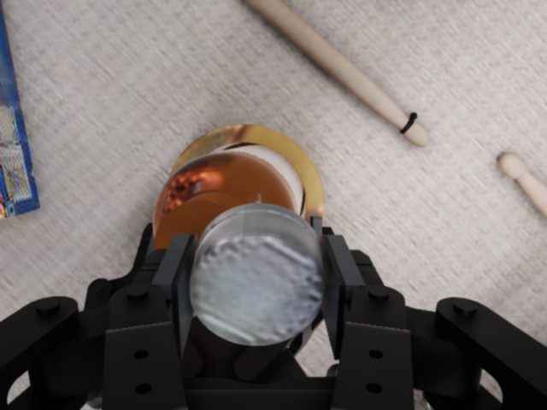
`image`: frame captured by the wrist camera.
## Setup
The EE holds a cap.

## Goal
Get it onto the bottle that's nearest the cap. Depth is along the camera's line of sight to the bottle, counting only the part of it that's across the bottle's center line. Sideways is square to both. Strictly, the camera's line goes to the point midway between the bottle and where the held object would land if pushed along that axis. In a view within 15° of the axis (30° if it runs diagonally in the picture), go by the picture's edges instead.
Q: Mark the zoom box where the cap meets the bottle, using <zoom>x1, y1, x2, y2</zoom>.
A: <zoom>80, 100, 390, 410</zoom>
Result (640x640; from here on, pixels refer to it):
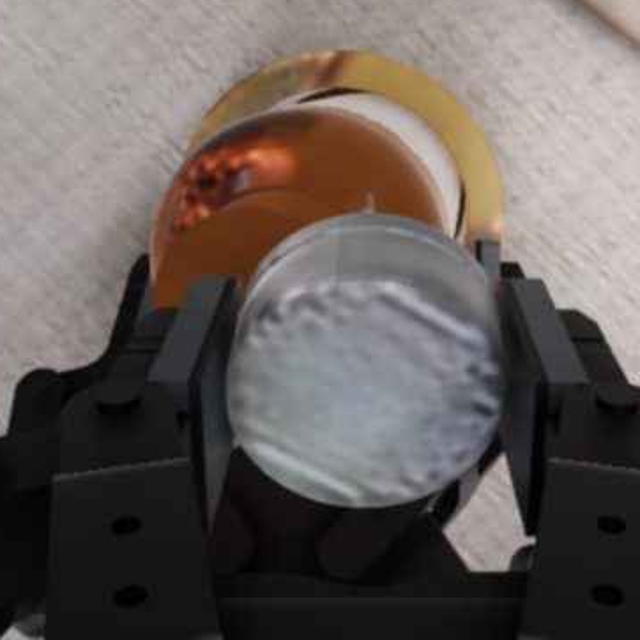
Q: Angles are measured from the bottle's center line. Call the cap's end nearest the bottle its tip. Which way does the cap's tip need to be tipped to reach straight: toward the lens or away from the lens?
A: Away from the lens, by 13°.
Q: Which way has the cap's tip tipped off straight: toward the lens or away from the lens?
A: Toward the lens, by 13°.
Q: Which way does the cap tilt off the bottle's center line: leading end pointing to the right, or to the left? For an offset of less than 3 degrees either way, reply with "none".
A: left
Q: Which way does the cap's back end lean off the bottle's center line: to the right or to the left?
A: right
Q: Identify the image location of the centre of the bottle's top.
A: (251, 306)
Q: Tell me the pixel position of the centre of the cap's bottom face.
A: (369, 329)
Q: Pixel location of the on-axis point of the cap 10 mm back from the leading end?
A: (369, 365)
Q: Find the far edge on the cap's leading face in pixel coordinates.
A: (304, 420)
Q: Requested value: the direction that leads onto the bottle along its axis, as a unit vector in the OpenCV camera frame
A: [0.05, -0.14, 0.99]
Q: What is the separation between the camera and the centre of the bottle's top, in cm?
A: 17.2 cm
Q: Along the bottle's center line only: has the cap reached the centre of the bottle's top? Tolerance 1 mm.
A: no
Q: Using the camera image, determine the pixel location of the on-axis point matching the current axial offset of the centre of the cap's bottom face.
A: (236, 323)
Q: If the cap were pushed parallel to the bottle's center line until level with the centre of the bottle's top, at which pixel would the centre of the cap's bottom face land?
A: (375, 311)
